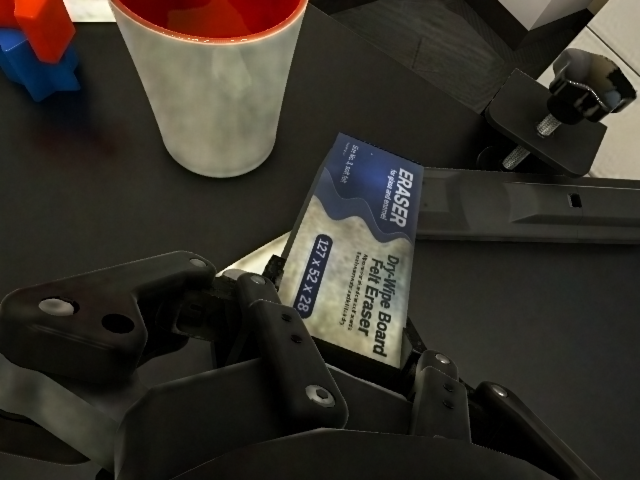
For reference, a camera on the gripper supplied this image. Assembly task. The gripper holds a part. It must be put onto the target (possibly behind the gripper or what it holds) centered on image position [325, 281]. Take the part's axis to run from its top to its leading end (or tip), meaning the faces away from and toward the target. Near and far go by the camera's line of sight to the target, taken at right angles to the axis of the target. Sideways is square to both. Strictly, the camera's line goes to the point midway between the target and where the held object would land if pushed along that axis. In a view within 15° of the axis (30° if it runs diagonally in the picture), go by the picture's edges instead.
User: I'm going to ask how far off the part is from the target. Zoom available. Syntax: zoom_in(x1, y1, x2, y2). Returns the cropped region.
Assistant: zoom_in(140, 80, 520, 460)
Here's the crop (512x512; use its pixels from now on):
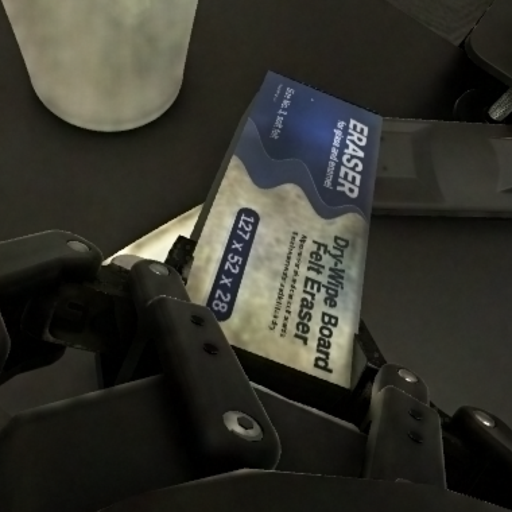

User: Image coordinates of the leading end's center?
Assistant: (267, 242)

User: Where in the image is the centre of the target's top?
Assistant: (250, 271)

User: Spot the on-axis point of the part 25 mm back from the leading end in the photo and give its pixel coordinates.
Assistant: (290, 199)

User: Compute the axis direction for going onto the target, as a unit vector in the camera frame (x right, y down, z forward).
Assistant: [-0.17, 0.42, 0.89]

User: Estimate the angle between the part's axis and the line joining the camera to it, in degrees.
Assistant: 42°

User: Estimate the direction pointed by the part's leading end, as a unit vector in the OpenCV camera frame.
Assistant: [-0.29, 0.62, 0.73]

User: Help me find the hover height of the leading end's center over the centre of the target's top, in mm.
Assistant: 33.1 mm

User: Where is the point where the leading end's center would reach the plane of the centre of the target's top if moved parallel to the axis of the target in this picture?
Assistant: (250, 270)

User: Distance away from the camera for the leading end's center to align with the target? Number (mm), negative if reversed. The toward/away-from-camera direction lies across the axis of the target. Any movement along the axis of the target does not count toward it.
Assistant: -0.4

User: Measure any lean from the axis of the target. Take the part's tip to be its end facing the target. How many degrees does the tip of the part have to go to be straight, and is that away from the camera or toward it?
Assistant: 16°, away from the camera

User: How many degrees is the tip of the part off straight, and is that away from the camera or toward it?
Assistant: 16°, toward the camera
